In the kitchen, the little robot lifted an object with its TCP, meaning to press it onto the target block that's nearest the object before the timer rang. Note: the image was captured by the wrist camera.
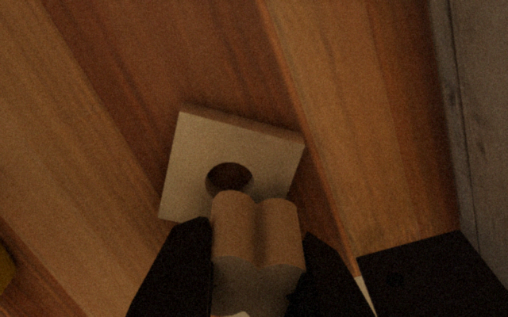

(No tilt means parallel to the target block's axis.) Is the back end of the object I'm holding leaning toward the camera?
No.

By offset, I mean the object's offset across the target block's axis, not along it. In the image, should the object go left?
Yes

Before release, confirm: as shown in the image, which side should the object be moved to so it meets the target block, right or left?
Left

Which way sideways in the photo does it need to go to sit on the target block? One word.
left

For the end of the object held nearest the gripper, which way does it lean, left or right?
left

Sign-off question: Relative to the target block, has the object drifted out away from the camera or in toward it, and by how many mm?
Out away from the camera, 5.5 mm

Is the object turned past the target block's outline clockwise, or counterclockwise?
counterclockwise

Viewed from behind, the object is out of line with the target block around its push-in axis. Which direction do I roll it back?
Clockwise
